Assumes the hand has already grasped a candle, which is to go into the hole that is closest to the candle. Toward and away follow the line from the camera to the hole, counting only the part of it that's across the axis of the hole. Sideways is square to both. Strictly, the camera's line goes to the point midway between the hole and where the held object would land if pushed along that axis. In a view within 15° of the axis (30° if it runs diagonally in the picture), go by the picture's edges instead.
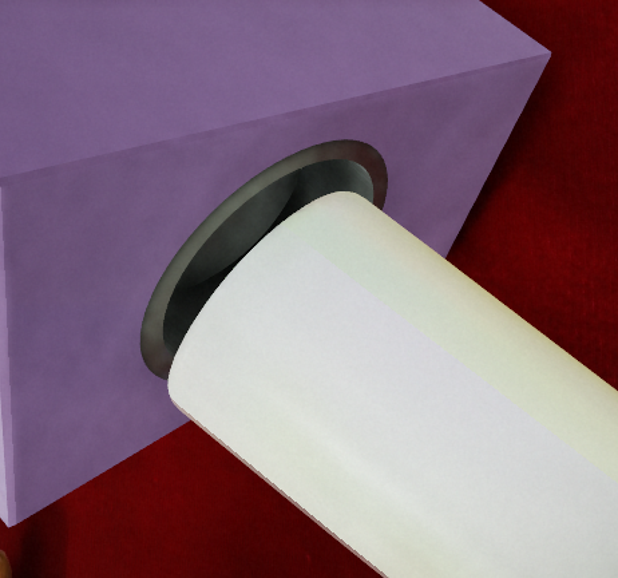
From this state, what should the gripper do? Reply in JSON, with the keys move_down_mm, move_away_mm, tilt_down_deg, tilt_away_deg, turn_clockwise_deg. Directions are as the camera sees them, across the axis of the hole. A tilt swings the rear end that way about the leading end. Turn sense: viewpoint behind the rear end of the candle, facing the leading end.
{"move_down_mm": -5.1, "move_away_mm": 8.2, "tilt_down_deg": 5, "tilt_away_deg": -7, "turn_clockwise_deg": 0}
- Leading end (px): [270, 296]
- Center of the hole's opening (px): [279, 266]
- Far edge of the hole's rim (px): [314, 302]
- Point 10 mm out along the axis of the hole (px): [314, 299]
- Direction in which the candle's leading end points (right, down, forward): [-0.79, -0.60, 0.10]
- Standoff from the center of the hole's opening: 7 mm
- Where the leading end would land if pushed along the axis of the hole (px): [245, 272]
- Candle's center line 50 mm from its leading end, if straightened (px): [475, 490]
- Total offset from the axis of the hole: 10 mm
